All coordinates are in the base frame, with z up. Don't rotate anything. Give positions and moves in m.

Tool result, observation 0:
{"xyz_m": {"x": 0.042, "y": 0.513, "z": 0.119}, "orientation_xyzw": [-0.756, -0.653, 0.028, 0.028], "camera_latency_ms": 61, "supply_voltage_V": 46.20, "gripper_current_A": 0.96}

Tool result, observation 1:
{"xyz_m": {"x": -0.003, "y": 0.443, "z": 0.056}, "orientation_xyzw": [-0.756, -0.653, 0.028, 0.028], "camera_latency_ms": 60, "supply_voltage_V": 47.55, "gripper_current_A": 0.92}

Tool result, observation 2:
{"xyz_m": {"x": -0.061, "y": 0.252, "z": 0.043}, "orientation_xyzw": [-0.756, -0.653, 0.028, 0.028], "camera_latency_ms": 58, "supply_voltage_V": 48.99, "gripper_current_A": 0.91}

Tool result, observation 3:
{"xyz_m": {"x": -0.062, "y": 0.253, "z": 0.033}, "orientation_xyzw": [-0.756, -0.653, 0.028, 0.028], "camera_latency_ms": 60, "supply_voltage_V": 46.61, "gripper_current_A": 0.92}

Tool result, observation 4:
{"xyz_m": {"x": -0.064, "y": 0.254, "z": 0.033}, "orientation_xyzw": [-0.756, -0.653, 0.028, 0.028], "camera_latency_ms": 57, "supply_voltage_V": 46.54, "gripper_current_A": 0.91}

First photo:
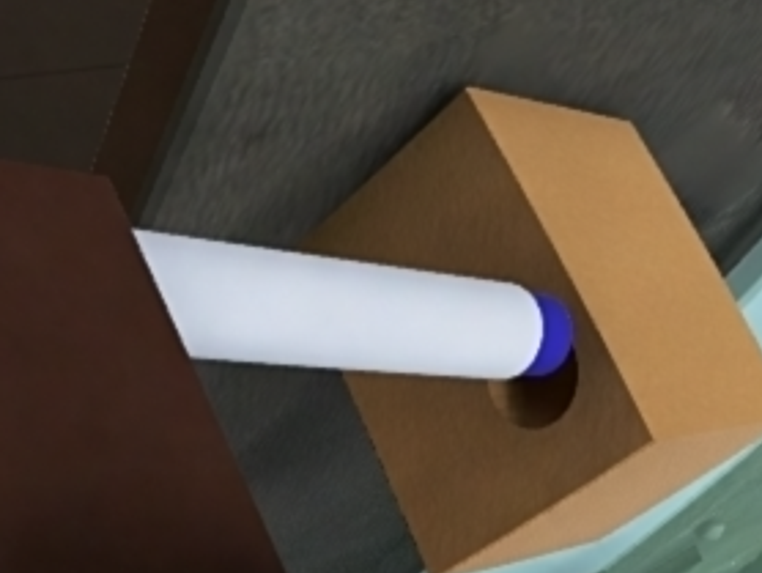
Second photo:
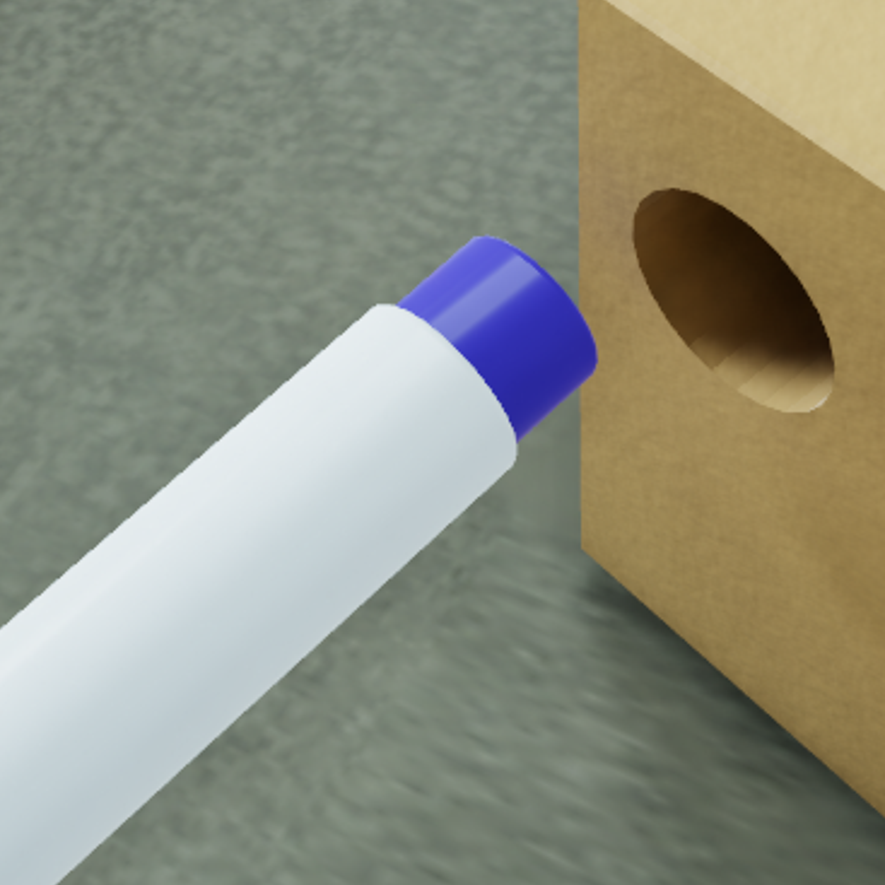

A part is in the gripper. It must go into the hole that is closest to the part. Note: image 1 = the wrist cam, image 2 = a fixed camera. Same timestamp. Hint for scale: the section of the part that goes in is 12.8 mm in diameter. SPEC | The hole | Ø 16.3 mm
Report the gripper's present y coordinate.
0.254
